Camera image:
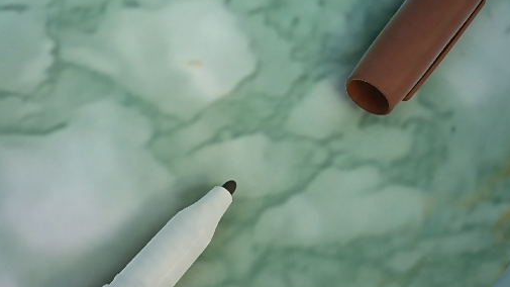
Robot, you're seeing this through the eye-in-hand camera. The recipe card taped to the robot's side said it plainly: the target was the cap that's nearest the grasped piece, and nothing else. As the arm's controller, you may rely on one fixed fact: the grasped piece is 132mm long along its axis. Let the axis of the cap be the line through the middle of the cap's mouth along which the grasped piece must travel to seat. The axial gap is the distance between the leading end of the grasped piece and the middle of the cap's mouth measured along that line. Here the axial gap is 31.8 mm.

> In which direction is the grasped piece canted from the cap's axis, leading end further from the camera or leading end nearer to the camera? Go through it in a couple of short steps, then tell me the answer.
Leading end at (234, 181)
20 mm back along its center line: (169, 254)
If it were straight, that would be at (171, 260)
The difference has a component of 2.5 px nearer to the camera
At about 1.75 px/mm, that's 2.5 / 1.75 = 1.4 mm
Its back end leans asin(1.4 / 20) = 4° that way, so its leading end points further from the camera
=> further

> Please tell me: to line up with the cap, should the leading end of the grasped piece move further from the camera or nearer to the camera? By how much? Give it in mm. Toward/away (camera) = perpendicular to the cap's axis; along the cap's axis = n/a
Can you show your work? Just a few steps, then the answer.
Leading end at (234, 181), cap at (368, 97)
Gap along the axis ≈ 31.8 mm
Pushed straight in, it lands at (327, 65)
Its miss has a component of 1.0 px nearer to the camera
Scale that way ≈ 2.59 px/mm
Offset = 1.0 / 2.59 = 0.4 mm
=> 0.4 mm further

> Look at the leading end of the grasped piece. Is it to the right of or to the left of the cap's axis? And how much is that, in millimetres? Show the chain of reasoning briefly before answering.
Leading end at (234, 181), cap at (368, 97)
Gap along the axis ≈ 31.8 mm
Pushed straight in, it lands at (327, 65)
Its miss has a component of 51.0 px to the left
Scale that way ≈ 5.14 px/mm
Offset = 51.0 / 5.14 = 9.9 mm
=> 9.9 mm left
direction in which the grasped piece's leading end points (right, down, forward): [0.64, -0.65, 0.41]
